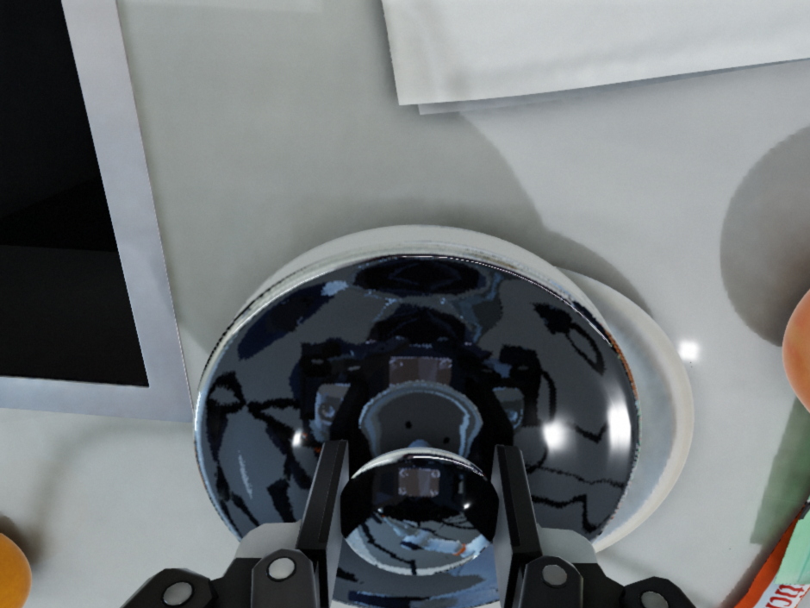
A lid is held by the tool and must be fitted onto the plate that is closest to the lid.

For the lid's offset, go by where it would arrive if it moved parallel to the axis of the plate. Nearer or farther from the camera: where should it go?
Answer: farther
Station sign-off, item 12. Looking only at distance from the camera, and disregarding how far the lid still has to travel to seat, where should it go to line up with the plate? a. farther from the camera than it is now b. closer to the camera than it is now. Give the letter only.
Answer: a
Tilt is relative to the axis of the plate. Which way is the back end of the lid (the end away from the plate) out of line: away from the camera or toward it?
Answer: Toward it
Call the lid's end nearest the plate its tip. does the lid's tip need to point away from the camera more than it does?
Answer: no
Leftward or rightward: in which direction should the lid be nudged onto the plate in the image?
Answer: Rightward
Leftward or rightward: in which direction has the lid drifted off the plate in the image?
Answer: Leftward
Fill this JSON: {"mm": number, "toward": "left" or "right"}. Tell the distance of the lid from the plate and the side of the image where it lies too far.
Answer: {"mm": 22.8, "toward": "left"}
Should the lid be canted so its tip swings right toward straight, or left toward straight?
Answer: Right
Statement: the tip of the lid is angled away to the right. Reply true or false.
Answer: false
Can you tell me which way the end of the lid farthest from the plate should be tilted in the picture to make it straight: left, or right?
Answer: Left
